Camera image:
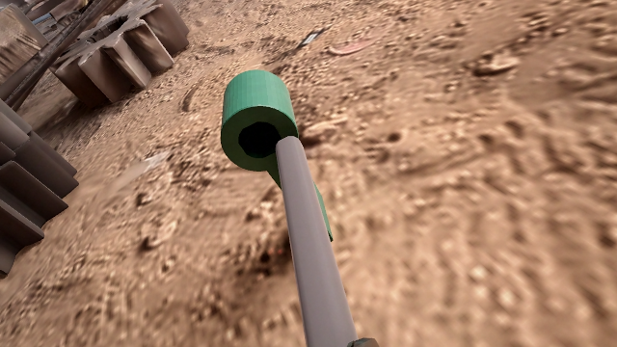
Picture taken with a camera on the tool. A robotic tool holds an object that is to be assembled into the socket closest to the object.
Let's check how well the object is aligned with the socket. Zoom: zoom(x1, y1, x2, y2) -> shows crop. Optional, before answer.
zoom(200, 80, 350, 230)
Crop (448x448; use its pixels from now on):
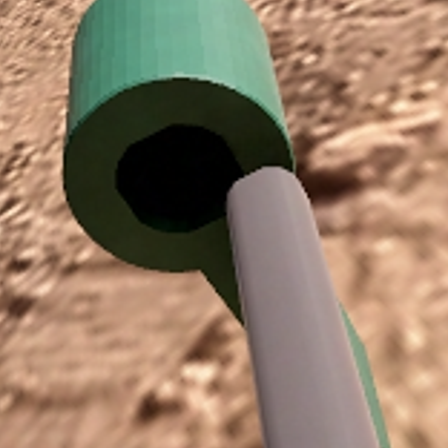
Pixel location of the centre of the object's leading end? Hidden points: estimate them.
(267, 204)
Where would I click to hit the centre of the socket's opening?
(180, 180)
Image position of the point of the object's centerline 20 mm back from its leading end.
(287, 293)
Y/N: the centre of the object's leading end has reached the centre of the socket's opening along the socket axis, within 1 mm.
no
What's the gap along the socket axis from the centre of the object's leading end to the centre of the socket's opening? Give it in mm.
9.2 mm
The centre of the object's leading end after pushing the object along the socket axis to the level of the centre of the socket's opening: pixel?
(260, 164)
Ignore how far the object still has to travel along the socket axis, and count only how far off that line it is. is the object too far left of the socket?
no
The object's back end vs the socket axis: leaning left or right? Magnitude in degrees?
0.7 degrees right
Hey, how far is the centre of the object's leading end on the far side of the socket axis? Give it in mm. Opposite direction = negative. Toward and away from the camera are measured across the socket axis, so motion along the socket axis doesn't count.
-1.0
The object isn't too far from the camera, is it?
No, it isn't.
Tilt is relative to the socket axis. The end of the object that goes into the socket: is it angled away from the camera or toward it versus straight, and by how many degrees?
Away from the camera, 4.7°
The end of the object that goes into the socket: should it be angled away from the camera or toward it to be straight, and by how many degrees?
Toward the camera, 4.7°
